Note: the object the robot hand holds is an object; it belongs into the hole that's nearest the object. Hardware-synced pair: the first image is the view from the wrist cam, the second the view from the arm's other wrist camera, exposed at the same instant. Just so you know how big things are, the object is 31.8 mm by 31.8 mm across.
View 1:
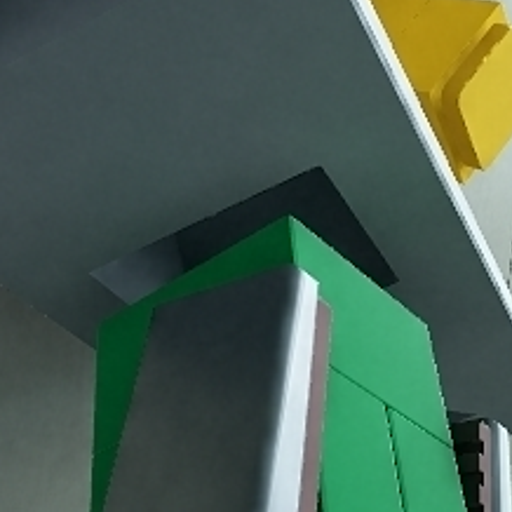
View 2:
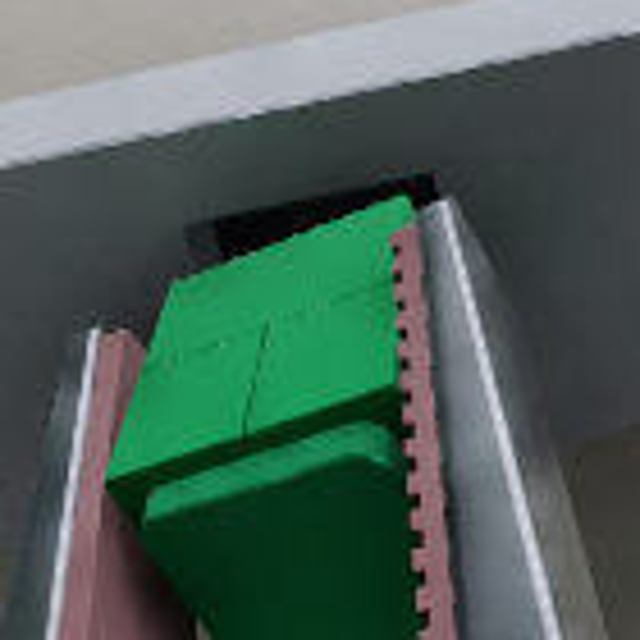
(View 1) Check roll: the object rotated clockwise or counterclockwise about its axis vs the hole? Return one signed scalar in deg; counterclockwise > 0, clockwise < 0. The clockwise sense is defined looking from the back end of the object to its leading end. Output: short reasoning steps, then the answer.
Across its leading end, its midline runs from (178, 371) to (364, 274)
Matched to the hole, that would run from (162, 359) to (377, 288)
So it's rolled about 13° counterclockwise
=> +13
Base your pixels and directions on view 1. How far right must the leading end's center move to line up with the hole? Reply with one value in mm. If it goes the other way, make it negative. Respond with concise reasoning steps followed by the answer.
Leading end at (266, 325), hole at (255, 277)
Gap along the axis ≈ 7.6 mm
Pushed straight in, it lands at (254, 279)
Its miss has a component of 1.5 px left
Scale that way ≈ 7.26 px/mm
Offset = 1.5 / 7.26 = 0.2 mm
=> +0.2
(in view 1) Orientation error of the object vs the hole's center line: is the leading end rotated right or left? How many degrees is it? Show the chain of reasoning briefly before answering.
Leading end at (266, 325)
10 mm back along its center line: (272, 389)
If it were straight, that would be at (283, 390)
The difference has a component of 10.7 px left
At about 7.83 px/mm, that's 10.7 / 7.83 = 1.4 mm
Its back end leans asin(1.4 / 10) = 8° that way, so its leading end points right
=> 8° right
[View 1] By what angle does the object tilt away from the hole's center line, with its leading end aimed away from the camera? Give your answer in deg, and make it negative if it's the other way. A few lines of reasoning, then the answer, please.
Leading end at (266, 325)
10 mm back along its center line: (272, 389)
If it were straight, that would be at (283, 390)
The difference has a component of 3.3 px toward the camera
At about 3.52 px/mm, that's 3.3 / 3.52 = 0.9 mm
Its back end leans asin(0.9 / 10) = 5° that way, so its leading end points away from the camera
=> +5
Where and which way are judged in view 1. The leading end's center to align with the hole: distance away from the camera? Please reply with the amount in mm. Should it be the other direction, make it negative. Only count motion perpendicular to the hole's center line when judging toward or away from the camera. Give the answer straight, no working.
-0.4
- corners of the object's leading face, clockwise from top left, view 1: (95, 324), (288, 212), (428, 326), (249, 412)
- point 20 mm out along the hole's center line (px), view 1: (289, 405)
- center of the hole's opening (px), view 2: (338, 315)
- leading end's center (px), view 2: (342, 343)
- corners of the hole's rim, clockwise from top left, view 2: (182, 224), (440, 170), (485, 398), (243, 447)
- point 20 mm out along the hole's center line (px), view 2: (343, 388)
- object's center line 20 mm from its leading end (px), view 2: (329, 441)
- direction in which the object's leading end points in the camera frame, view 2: [0.06, -0.39, 0.92]
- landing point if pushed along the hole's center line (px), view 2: (340, 317)
